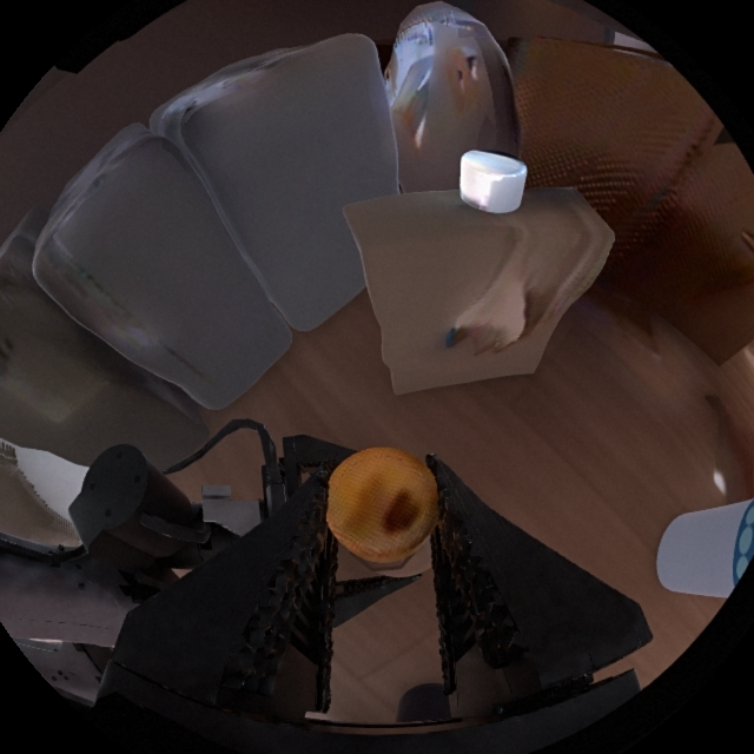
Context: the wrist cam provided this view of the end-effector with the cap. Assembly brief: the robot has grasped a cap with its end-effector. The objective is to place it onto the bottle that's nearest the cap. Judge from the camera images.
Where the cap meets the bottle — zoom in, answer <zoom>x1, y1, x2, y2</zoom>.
<zoom>240, 400, 450, 610</zoom>
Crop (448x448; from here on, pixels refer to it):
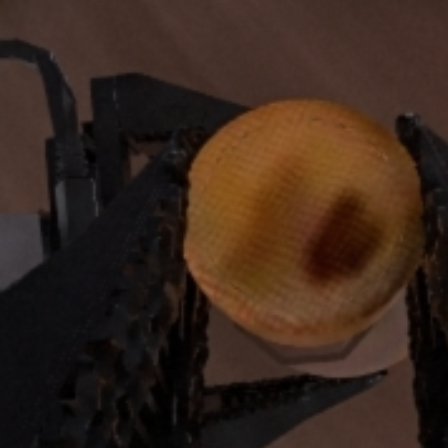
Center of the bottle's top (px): (304, 292)
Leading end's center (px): (305, 243)
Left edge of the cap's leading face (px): (200, 238)
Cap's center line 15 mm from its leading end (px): (303, 218)
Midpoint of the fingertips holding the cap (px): (303, 154)
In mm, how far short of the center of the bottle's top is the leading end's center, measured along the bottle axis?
Hard to tell when looking along the axis: probably 4 to 16 mm. A side view would help.
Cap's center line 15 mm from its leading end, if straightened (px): (291, 244)
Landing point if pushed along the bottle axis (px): (313, 242)
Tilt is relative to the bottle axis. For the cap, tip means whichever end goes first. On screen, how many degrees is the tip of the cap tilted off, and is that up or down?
14°, down
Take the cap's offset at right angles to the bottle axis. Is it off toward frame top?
Yes
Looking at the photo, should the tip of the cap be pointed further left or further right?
It should be pointed further right.
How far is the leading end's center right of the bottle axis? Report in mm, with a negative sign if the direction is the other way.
1
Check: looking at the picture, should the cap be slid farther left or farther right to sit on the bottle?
Farther left
